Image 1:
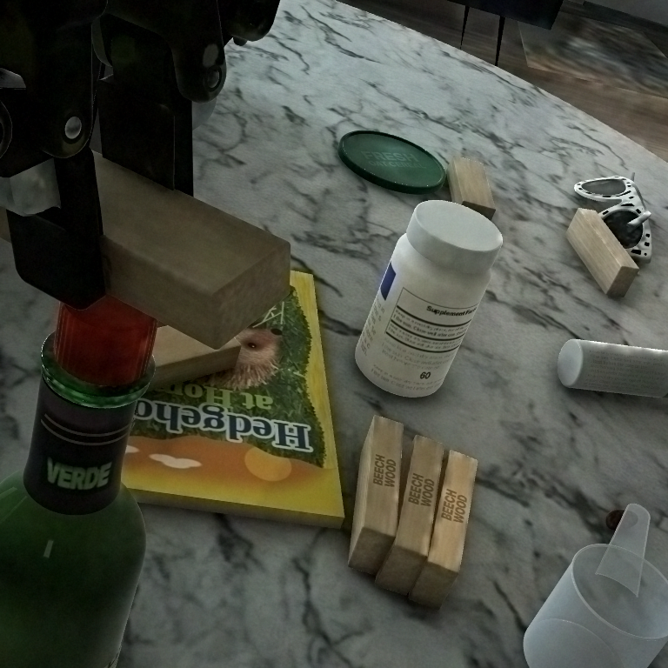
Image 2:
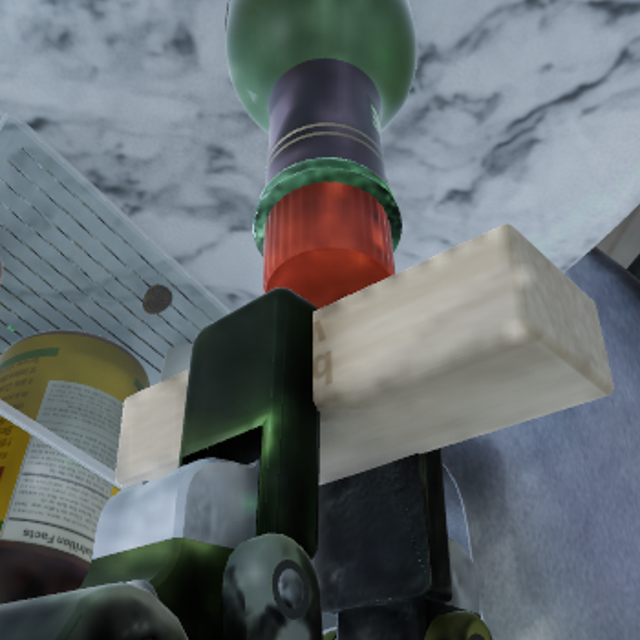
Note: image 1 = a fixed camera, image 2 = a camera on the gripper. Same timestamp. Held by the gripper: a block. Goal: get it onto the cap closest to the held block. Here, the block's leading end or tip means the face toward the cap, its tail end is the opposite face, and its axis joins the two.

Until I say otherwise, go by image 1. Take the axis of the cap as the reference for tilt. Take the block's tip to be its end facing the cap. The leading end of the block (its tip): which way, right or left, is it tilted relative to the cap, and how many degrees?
Right, 12.4°
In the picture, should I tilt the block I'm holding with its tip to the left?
Yes
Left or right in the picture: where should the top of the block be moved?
Right
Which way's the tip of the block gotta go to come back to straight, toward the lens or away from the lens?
Toward
